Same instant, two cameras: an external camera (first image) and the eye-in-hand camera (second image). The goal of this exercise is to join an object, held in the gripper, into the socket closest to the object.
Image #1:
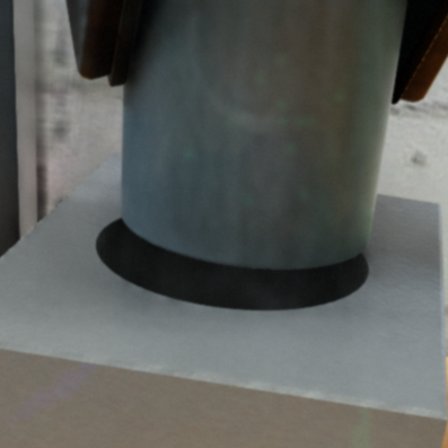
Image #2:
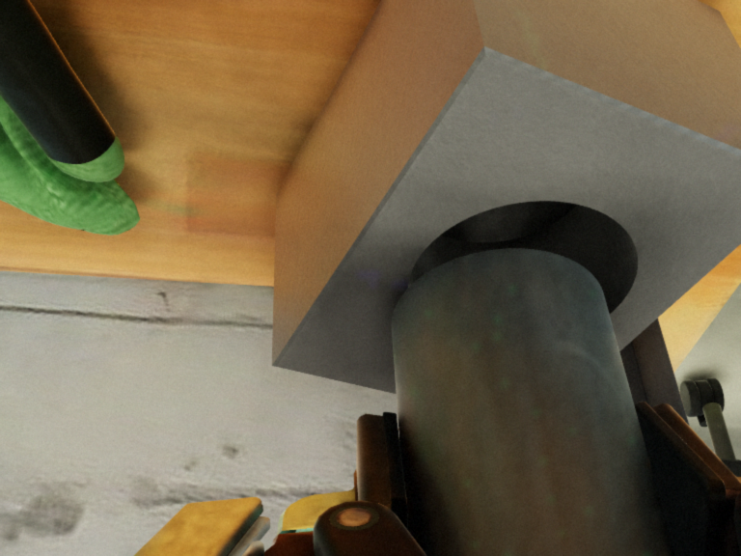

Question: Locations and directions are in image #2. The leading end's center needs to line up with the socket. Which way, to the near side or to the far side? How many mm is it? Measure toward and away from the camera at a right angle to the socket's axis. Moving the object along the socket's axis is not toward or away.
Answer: near side, 6.9 mm

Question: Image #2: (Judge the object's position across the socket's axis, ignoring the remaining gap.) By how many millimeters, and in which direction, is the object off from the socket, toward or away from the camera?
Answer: 6.9 mm away from the camera

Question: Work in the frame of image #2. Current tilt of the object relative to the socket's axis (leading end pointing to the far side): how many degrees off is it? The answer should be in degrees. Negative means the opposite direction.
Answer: -1

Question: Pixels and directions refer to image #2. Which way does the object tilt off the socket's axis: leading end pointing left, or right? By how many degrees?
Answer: right, 1°
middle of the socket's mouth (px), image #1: (235, 252)
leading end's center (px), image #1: (247, 223)
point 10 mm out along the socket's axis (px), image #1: (239, 193)
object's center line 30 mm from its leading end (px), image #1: (263, 39)
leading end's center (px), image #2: (497, 318)
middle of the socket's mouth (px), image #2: (521, 283)
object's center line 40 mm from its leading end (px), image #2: (528, 502)
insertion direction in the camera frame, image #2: [-0.05, -0.75, 0.66]
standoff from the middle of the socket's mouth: 1.9 mm
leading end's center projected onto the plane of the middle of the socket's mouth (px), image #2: (495, 310)
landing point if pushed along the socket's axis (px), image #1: (246, 233)
